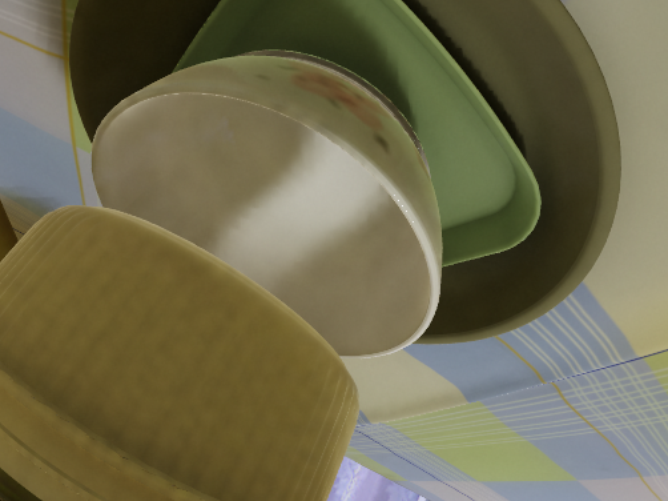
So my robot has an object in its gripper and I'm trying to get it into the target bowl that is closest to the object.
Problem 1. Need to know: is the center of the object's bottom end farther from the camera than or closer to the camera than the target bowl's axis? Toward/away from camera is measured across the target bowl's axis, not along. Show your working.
Leading end at x=208, y=304, target bowl at x=246, y=251
Gap along the axis ≈ 23.6 mm
Pushed straight in, it lands at x=243, y=244
Its miss has a component of 4.9 px closer to the camera
Scale that way ≈ 1.6 px/mm
Offset = 4.9 / 1.6 = 3.1 mm
Final answer: closer
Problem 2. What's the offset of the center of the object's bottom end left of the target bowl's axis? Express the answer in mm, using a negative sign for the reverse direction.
2.0
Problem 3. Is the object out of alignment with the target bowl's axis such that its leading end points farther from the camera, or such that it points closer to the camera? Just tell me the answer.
closer
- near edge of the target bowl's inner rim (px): x=322, y=133
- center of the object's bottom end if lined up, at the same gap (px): x=212, y=310
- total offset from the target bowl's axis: 3.7 mm
